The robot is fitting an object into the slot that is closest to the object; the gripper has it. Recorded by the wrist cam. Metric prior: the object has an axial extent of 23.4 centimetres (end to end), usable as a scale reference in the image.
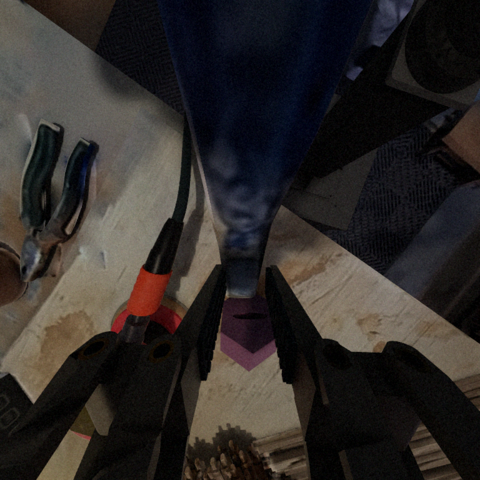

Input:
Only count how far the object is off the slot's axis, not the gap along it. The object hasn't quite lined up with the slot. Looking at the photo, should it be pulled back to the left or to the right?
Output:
It should be pulled back to the right.

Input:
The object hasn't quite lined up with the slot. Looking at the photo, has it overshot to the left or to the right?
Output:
It has overshot to the left.

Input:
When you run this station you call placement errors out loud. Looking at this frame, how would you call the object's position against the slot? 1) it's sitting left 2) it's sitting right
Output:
1

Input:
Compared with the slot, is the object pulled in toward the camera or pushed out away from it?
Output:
Pushed out

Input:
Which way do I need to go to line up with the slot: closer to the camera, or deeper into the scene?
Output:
Closer to the camera.

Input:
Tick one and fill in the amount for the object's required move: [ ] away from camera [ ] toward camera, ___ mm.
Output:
Toward camera, 11 mm

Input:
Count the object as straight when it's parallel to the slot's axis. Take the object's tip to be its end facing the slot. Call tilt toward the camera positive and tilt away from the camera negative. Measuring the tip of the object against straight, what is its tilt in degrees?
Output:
-20°
